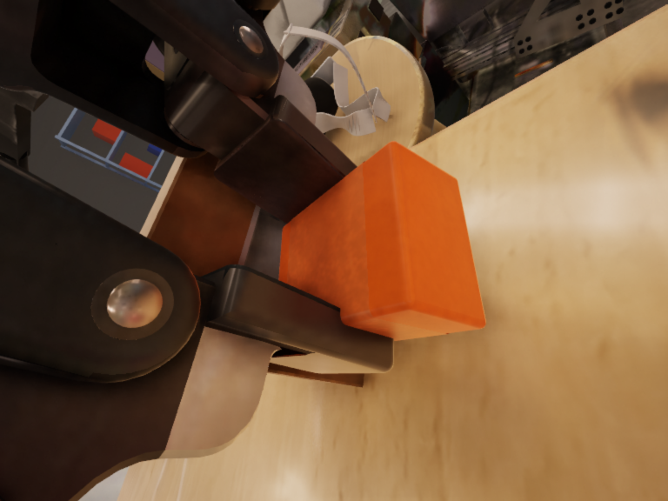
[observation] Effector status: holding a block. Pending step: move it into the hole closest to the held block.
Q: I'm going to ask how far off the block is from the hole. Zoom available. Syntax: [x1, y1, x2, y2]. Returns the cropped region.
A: [220, 90, 560, 430]
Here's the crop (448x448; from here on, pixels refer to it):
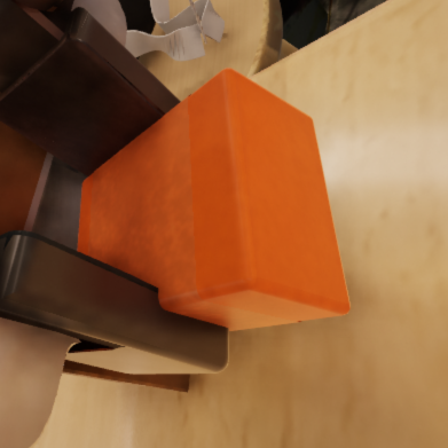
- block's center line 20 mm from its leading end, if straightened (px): (200, 239)

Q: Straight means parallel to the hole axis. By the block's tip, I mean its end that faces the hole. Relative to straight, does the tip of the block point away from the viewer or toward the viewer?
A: away

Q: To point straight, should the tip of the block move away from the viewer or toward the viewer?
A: toward
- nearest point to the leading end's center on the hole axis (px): (110, 207)

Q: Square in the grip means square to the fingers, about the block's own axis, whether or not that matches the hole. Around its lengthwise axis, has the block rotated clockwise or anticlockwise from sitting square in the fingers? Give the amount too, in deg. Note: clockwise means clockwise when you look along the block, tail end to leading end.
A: 8° anticlockwise

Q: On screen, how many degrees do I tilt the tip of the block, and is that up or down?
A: 6°, up

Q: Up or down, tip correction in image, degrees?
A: Up 6°
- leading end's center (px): (119, 258)

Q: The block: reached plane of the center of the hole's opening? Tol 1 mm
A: no
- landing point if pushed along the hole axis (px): (98, 263)
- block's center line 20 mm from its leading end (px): (191, 228)

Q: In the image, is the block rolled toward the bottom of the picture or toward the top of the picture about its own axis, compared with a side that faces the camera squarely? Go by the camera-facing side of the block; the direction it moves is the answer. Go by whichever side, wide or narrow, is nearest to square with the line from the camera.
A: up

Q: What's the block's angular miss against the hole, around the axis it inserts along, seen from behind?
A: 7 degrees counterclockwise

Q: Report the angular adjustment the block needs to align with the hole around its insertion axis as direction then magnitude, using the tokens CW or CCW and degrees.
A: CW 7
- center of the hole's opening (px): (90, 215)
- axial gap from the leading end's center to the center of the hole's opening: 7 mm
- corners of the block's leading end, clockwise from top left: (80, 177), (158, 202), (159, 339), (67, 333)
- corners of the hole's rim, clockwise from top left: (62, 126), (141, 173), (118, 306), (18, 275)
